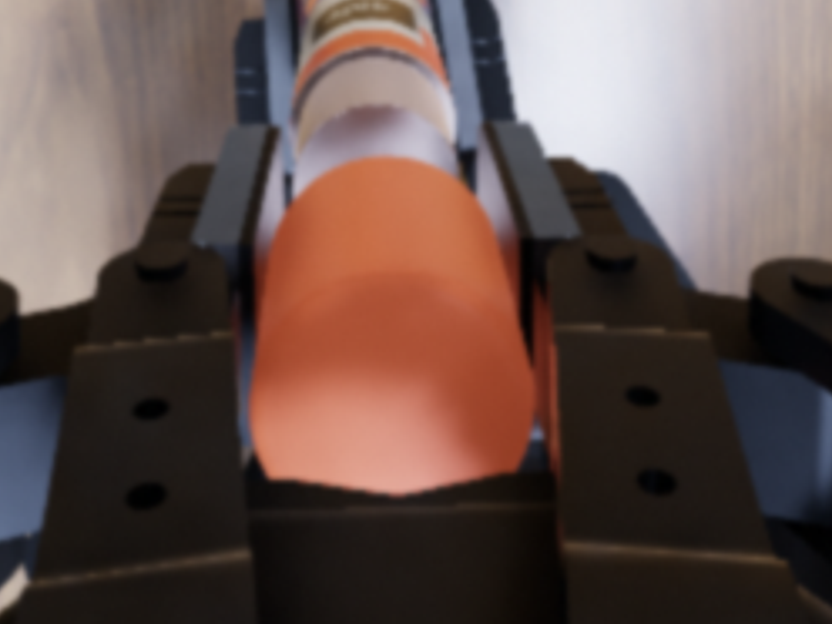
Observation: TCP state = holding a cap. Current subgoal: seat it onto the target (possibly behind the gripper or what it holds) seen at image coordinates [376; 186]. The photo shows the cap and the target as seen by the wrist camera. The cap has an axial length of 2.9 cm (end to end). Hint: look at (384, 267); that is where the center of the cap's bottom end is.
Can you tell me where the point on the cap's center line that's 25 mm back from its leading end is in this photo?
(392, 390)

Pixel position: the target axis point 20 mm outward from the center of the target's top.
(380, 249)

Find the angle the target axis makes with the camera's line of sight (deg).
22 degrees

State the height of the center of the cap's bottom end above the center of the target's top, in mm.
28.5 mm

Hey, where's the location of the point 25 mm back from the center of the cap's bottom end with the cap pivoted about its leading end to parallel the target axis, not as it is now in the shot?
(392, 389)

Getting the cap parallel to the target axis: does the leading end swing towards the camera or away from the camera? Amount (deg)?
0 degrees

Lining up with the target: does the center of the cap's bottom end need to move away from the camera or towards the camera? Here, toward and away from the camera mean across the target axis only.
Away

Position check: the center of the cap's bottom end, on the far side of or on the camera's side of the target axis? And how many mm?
Camera's side, 1.7 mm
